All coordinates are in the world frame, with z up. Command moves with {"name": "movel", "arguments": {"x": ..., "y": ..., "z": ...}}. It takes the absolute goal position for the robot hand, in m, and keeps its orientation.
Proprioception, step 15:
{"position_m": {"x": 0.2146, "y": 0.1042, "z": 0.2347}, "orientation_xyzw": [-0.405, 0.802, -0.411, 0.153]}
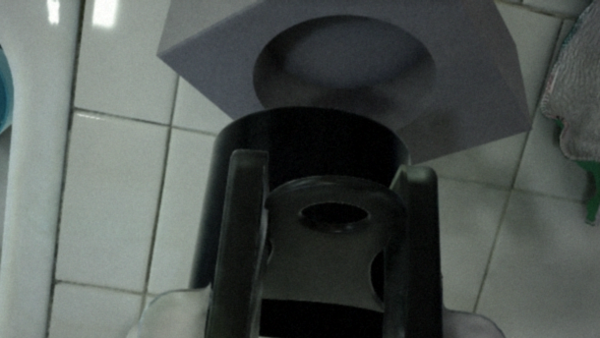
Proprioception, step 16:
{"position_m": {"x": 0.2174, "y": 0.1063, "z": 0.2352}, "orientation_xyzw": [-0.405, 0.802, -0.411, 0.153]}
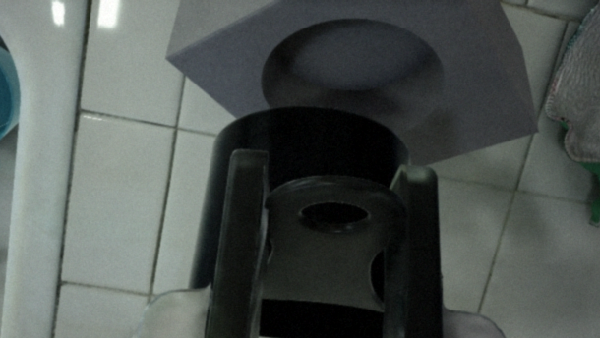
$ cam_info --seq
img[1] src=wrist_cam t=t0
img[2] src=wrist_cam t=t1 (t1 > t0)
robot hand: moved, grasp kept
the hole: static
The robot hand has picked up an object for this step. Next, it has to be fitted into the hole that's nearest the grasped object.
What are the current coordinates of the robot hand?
{"x": 0.2174, "y": 0.1063, "z": 0.2352}
